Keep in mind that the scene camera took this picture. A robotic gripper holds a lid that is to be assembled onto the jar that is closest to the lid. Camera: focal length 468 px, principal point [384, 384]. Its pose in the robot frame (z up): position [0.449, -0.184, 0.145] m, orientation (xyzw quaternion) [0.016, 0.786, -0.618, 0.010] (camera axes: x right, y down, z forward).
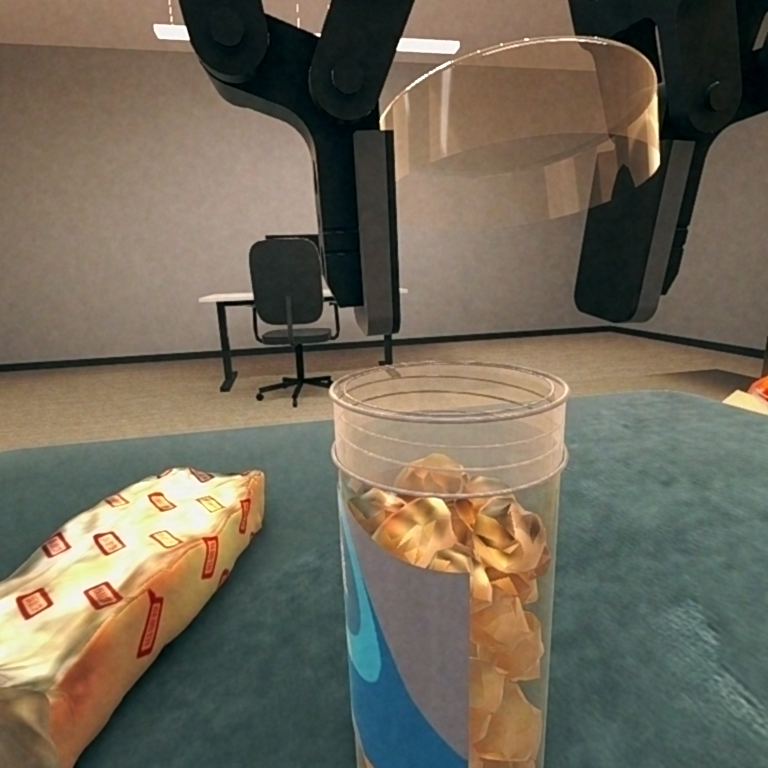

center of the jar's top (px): [445, 382]
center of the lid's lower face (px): [510, 194]
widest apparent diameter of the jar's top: 243 px
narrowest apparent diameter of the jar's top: 59 px
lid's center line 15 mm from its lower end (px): [506, 121]
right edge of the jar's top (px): [569, 384]
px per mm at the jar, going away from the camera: 1.0
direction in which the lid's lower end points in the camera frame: [0.07, 1.00, 0.06]
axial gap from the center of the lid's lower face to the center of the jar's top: 40.7 mm
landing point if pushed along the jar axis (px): [505, 382]

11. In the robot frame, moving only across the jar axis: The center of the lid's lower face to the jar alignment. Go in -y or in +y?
-y

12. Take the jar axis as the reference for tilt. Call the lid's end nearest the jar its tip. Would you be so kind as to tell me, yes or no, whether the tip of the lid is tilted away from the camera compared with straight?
No

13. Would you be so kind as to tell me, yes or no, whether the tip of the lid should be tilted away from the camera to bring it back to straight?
Yes

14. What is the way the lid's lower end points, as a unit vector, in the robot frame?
[-0.03, 0.18, -0.98]

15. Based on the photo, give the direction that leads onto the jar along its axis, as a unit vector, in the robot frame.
[0.00, 0.00, -1.00]

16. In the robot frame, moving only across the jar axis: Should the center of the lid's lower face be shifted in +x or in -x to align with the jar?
+x

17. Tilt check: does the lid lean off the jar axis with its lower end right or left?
right

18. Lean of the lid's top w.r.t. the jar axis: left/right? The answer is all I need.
left
